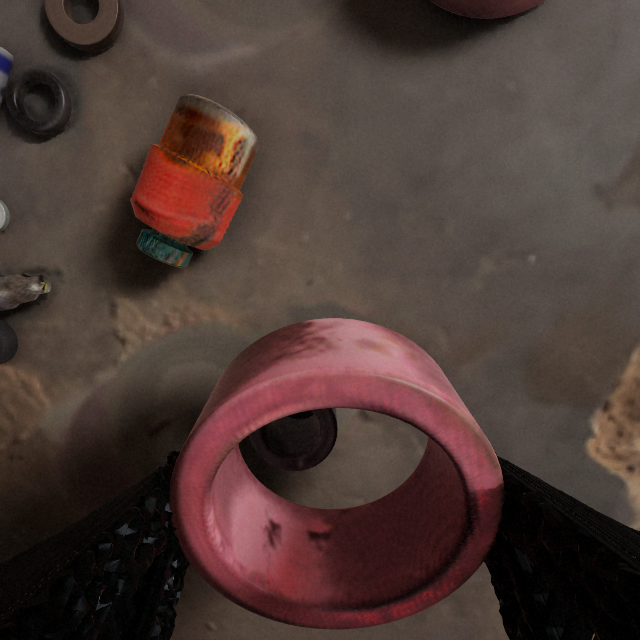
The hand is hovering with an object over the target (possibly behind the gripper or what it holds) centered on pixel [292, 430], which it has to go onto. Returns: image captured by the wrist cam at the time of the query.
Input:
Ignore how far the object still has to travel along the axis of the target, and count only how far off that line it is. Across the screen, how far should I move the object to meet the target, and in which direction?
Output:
11.7 mm to the left
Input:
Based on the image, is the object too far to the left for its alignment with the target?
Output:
No
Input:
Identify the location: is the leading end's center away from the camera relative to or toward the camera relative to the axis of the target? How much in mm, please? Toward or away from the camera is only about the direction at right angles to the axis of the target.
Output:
toward, 4.5 mm
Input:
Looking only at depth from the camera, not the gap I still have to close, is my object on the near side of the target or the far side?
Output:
It's on the near side.
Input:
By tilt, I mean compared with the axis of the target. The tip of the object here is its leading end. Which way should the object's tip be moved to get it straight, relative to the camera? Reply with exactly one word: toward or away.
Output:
away
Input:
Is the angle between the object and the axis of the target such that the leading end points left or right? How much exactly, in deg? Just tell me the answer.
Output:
left, 1.4°
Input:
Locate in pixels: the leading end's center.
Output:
x=332, y=434
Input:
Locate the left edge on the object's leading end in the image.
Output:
x=207, y=425
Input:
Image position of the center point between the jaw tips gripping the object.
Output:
x=334, y=470
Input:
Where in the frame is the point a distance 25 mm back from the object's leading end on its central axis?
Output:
x=335, y=505
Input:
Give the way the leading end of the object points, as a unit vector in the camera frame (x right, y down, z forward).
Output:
[0.00, -0.33, 0.94]
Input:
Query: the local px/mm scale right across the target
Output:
3.2
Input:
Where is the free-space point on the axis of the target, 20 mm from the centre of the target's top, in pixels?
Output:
x=286, y=465
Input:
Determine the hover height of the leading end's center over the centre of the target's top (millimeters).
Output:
9.4 mm
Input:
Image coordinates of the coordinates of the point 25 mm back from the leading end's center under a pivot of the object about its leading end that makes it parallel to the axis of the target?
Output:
x=334, y=485
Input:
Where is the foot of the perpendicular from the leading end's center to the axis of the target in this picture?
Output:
x=289, y=445
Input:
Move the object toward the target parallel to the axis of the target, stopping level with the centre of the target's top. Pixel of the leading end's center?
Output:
x=331, y=420
